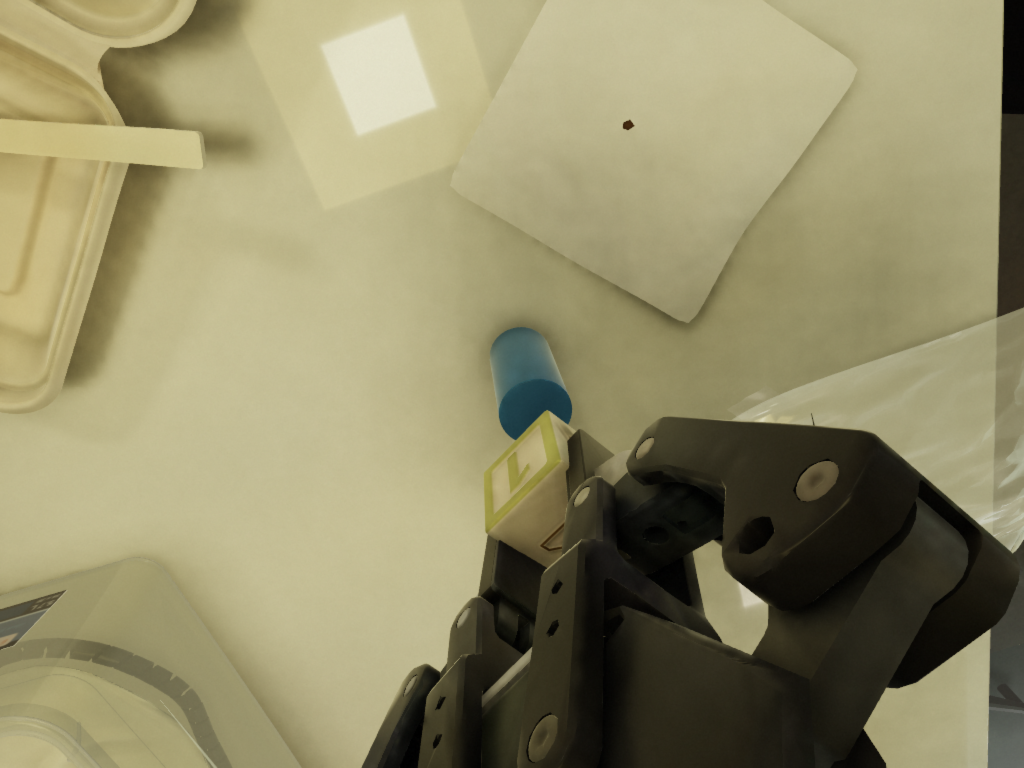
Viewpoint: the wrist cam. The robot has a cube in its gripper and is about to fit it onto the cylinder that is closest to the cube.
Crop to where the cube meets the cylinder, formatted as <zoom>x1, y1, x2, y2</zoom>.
<zoom>420, 290, 720, 590</zoom>
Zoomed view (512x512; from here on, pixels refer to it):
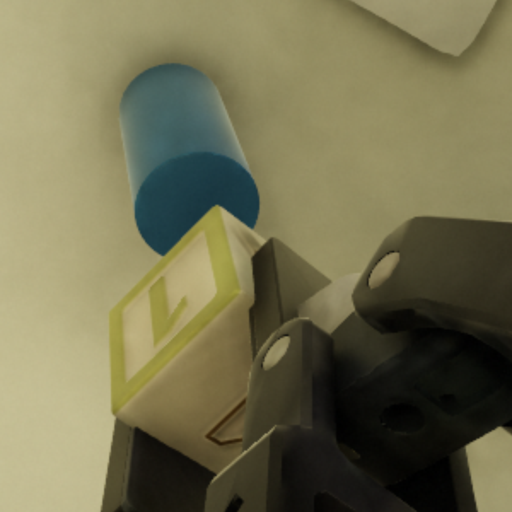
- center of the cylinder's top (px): (197,210)
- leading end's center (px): (223,303)
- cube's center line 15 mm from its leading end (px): (234,350)
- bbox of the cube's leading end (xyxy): [106, 199, 338, 398]
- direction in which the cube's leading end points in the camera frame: [-0.07, -0.41, 0.91]
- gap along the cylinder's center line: 51 mm
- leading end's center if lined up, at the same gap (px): (233,337)

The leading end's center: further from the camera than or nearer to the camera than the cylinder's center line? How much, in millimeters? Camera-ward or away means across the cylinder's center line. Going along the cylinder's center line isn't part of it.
nearer, 8 mm
